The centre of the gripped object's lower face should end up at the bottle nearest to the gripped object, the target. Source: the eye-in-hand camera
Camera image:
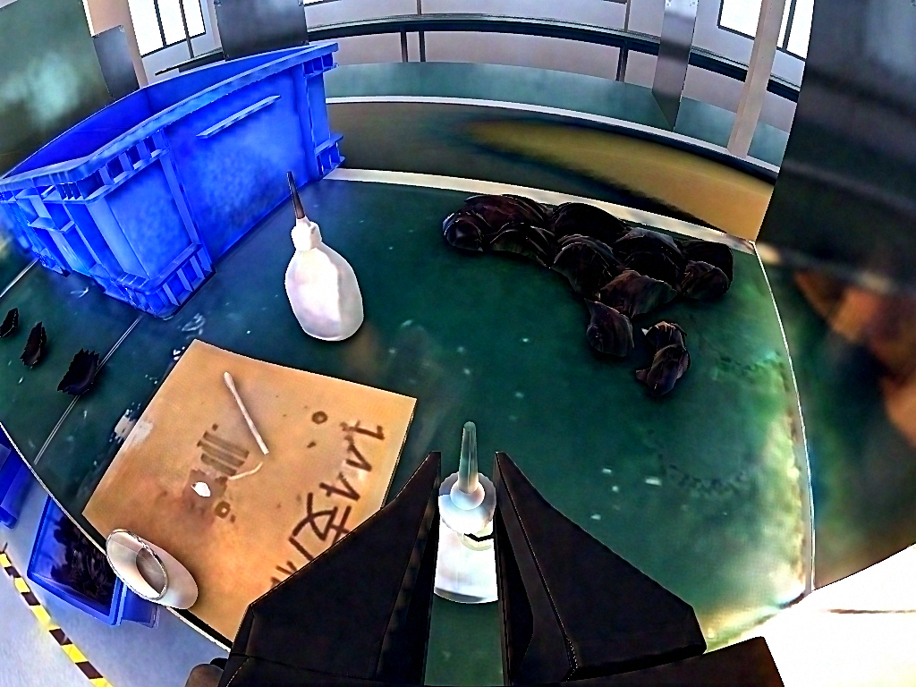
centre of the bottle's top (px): (480, 522)
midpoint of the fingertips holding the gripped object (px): (467, 467)
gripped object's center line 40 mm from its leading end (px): (468, 442)
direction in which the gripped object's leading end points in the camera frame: [0.01, 0.68, 0.73]
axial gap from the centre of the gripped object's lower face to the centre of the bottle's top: 0.33 cm
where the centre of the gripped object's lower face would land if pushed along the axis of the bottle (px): (466, 511)
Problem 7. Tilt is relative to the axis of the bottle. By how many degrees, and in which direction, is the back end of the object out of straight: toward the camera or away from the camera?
2°, away from the camera
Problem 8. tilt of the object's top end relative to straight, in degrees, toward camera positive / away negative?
-2°
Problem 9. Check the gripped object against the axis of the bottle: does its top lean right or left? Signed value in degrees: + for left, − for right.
0
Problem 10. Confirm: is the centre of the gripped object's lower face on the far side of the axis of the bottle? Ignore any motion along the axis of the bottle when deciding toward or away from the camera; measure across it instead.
yes
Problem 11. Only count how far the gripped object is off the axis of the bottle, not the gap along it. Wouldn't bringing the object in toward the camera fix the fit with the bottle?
Yes
